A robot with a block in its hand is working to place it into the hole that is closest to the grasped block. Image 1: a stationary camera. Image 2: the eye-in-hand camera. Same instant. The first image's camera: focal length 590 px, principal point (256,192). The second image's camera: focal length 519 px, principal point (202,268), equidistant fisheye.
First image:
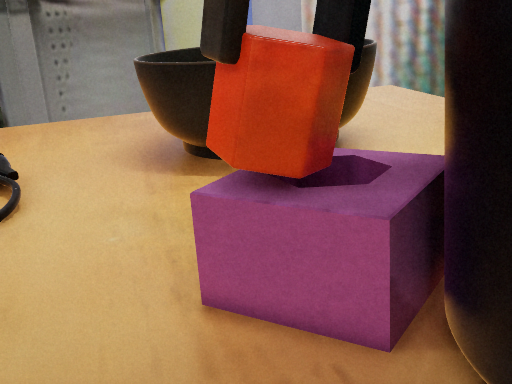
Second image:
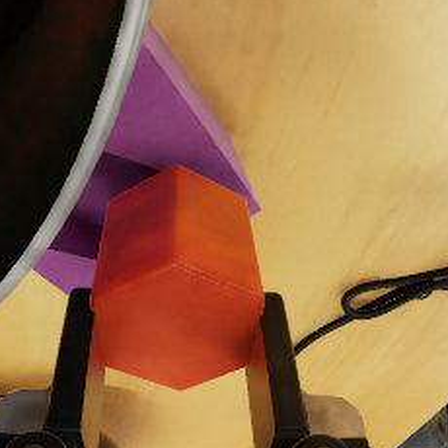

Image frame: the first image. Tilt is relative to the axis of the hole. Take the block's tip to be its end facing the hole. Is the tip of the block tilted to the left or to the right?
The tip is tilted to the left.
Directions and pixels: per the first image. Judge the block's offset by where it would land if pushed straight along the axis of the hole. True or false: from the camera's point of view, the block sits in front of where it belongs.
True
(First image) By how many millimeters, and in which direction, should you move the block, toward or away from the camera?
7.2 mm away from the camera
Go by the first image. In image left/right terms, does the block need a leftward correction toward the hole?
No
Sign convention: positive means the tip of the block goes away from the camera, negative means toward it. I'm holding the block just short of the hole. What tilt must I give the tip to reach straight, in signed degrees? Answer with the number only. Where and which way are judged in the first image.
-2
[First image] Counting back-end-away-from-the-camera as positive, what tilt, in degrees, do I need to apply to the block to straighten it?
2 degrees
